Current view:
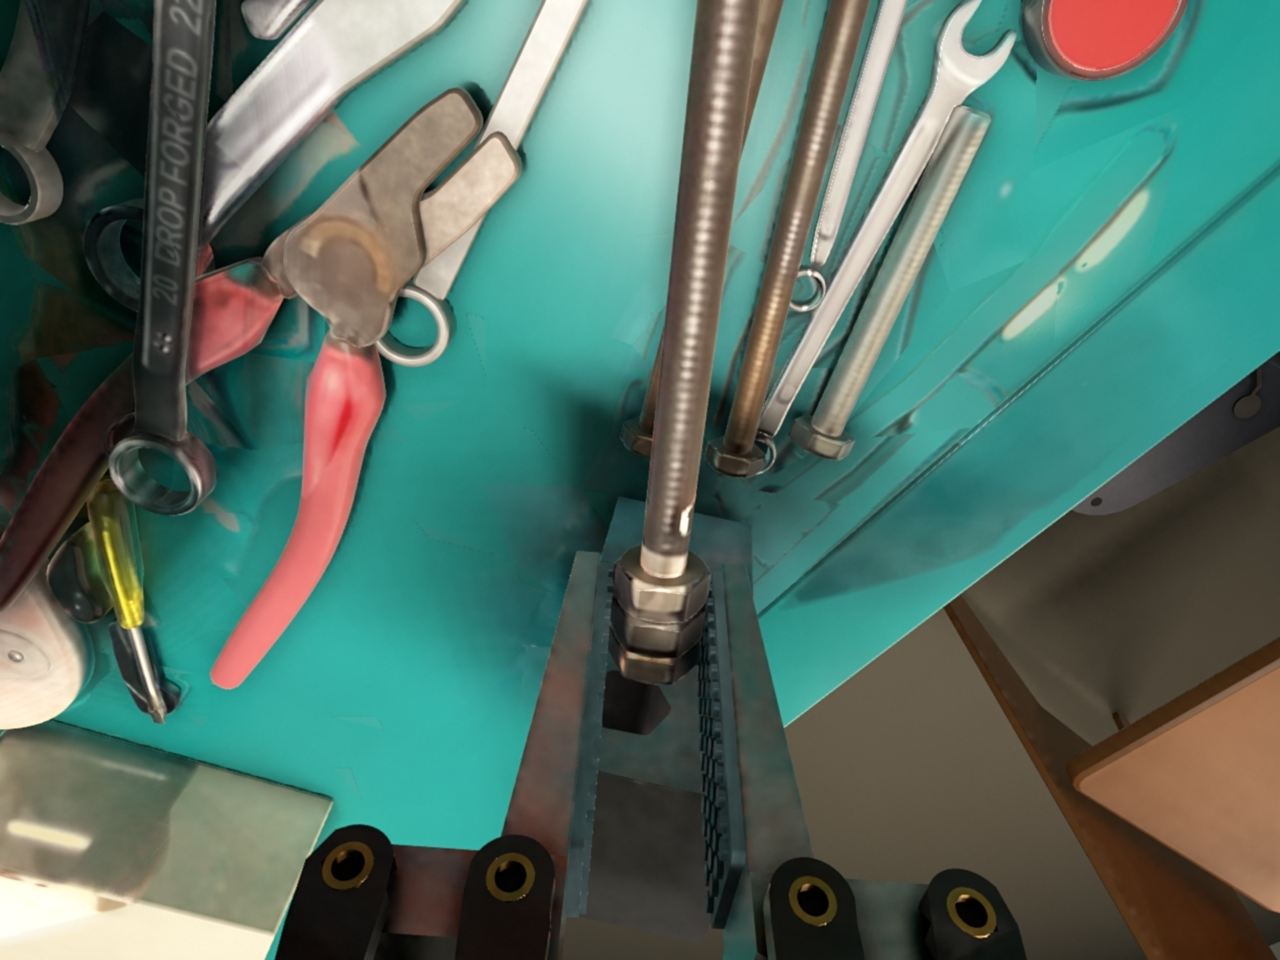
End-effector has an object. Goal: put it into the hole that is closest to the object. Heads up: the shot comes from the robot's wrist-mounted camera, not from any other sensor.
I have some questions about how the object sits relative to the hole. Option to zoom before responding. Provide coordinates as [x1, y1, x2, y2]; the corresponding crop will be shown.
[400, 290, 1030, 920]
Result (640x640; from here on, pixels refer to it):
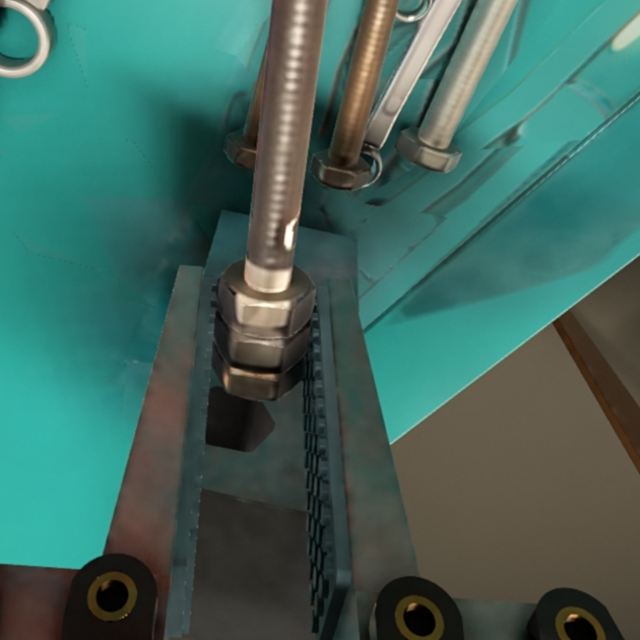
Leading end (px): (256, 373)
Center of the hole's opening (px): (231, 417)
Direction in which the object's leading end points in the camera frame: [-0.09, 0.89, 0.44]
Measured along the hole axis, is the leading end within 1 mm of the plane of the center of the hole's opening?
No
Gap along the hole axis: 24 mm
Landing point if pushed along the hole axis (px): (236, 455)
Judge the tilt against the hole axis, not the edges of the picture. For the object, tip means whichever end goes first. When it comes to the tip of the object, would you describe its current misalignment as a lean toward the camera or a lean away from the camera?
Toward
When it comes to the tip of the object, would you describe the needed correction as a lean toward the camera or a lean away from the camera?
Away
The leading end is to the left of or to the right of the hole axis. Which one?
Right
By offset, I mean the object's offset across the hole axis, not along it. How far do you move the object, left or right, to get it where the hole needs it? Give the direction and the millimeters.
3 mm left
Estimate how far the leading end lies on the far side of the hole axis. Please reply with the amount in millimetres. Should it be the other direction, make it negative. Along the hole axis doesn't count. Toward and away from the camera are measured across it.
-10
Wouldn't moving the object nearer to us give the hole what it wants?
No
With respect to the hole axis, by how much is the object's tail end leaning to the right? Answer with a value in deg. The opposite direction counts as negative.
-6
